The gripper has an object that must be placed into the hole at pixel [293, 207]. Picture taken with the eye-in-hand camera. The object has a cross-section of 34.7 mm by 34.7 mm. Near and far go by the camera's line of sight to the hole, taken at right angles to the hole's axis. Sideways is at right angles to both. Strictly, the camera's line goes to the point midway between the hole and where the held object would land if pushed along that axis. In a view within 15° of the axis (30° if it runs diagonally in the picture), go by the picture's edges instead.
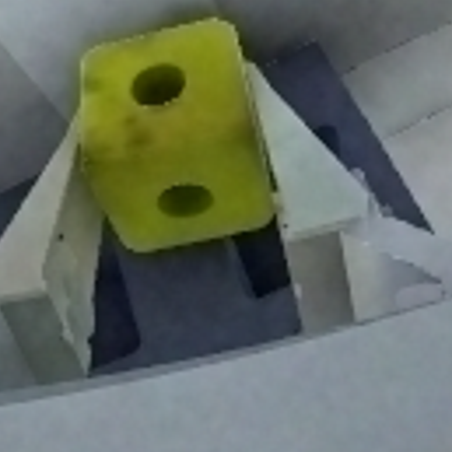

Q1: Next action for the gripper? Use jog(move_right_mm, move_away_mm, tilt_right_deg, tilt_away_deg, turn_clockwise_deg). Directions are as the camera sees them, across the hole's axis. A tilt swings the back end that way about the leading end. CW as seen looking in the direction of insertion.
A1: jog(17.2, -13.6, -7, 0, -11)
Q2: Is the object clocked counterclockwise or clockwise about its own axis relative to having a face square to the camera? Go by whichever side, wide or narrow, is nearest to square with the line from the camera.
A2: clockwise
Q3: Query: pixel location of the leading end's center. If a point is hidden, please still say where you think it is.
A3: [195, 182]
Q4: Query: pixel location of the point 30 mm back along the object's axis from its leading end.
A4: [163, 99]
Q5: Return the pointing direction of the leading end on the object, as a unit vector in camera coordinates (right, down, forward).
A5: [0.26, 0.66, 0.70]
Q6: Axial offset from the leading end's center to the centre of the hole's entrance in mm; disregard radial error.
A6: 9 mm
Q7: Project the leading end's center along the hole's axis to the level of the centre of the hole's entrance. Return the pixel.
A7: [207, 201]
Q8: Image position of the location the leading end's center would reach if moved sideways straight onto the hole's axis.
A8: [284, 188]
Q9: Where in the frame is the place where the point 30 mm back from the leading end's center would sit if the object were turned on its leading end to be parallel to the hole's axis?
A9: [147, 107]
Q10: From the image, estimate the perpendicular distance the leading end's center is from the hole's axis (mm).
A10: 22 mm
